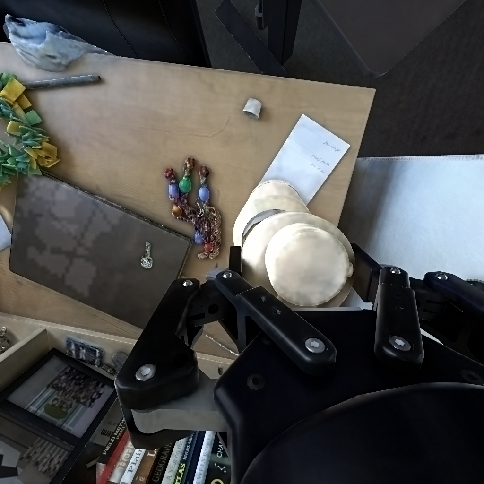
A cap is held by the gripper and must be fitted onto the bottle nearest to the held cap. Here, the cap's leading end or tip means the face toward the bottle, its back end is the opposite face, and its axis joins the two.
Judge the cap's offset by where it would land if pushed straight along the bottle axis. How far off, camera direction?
10.9 mm too close to the camera.
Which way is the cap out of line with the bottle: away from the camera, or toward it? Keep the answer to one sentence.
It is out of line toward the camera.
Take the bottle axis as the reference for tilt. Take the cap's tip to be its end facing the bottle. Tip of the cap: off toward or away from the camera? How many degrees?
Away, 5°
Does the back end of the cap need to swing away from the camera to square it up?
Yes
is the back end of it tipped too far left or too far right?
right
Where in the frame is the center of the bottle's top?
(274, 250)
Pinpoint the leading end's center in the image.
(290, 261)
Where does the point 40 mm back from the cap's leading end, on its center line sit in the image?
(304, 283)
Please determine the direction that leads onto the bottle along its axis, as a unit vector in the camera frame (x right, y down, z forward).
[0.12, -0.31, 0.94]
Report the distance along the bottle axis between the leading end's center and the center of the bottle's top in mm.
Unclear at this size: roughly 47 to 71 mm. A closer look would settle it.
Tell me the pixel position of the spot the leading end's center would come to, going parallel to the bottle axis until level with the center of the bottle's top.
(286, 238)
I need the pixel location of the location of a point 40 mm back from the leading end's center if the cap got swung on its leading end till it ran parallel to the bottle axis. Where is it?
(295, 290)
